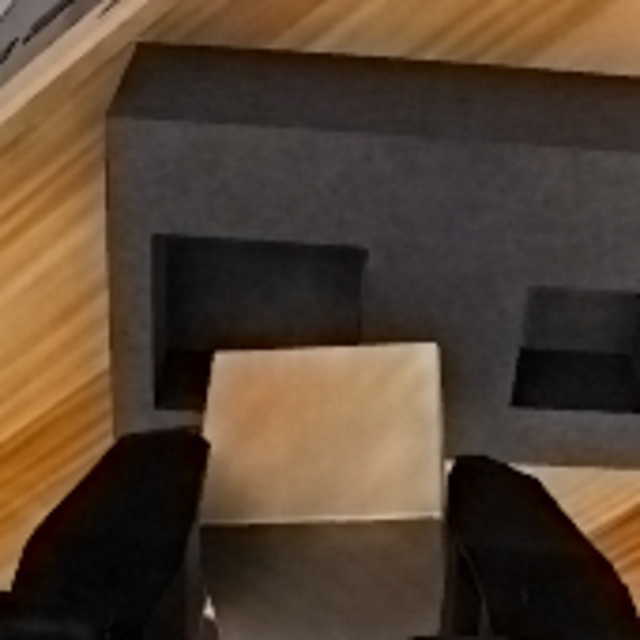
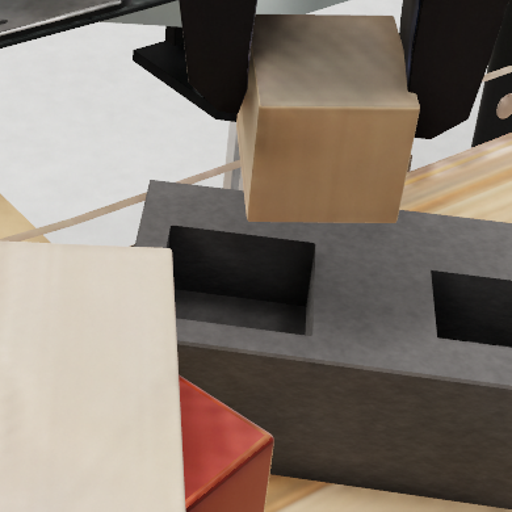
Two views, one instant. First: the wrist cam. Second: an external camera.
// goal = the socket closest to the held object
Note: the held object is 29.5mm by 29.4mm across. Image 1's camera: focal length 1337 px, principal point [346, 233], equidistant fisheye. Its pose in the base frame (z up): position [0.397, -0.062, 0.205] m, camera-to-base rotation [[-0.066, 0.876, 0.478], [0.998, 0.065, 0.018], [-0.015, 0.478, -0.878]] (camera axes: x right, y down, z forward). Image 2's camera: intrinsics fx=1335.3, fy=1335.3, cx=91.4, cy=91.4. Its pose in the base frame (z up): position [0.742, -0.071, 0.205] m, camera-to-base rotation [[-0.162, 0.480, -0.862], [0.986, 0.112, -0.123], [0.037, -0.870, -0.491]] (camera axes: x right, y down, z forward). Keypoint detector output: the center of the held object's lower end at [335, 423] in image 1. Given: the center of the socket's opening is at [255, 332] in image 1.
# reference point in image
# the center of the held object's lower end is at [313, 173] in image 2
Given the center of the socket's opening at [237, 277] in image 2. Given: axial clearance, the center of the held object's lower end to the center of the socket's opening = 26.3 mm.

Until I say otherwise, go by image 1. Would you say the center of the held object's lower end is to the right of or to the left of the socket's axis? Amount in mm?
12.7 mm right
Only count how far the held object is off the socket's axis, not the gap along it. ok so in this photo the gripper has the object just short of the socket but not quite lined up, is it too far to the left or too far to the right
too far to the right
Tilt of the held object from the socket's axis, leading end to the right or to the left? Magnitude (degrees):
0°
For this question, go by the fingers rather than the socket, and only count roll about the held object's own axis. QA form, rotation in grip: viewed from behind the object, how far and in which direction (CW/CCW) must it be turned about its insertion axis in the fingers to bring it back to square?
8° CW
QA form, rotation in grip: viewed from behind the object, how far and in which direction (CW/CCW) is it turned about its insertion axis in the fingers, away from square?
8° CCW
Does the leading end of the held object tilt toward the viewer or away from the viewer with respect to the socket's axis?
Toward
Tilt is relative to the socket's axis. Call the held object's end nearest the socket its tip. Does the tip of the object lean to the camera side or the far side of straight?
It leans to the camera side, by 10°.
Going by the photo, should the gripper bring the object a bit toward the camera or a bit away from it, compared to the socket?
A bit away from the camera, 3.4 mm.
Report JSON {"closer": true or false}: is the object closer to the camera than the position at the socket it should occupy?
{"closer": true}
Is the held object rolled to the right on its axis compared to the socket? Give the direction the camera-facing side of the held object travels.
No
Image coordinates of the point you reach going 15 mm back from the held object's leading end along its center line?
[331, 506]
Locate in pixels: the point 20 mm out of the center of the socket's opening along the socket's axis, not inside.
[245, 407]
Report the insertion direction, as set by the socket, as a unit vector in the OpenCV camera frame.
[0.02, -0.48, 0.88]
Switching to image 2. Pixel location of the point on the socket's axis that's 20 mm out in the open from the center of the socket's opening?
[246, 199]
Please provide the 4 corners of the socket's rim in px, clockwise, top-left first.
[170, 224], [315, 243], [312, 336], [152, 315]
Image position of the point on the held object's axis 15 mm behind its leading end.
[321, 117]
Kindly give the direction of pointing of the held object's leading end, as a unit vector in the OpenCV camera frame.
[0.00, 0.78, 0.63]
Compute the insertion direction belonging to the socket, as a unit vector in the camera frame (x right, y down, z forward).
[-0.04, 0.87, 0.49]
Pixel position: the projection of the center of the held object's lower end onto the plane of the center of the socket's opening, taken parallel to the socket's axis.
[298, 276]
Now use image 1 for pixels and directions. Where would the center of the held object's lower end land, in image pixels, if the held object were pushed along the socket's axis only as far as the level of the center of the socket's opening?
[339, 320]
